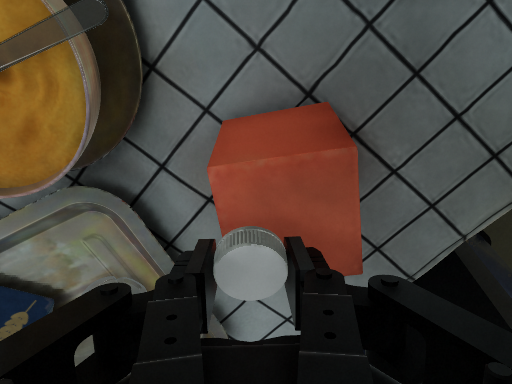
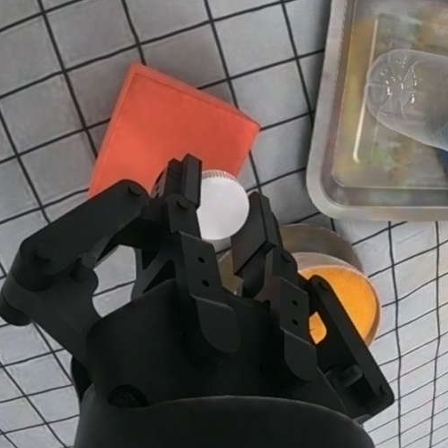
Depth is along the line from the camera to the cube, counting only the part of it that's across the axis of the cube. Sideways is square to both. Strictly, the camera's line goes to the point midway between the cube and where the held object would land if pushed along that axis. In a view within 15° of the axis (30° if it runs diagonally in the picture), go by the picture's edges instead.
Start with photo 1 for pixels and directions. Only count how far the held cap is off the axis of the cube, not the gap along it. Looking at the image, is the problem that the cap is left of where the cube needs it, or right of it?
It's left of it.

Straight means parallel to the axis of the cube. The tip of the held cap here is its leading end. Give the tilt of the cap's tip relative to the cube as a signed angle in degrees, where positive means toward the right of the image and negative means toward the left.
-3.1°

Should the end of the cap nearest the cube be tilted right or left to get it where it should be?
right
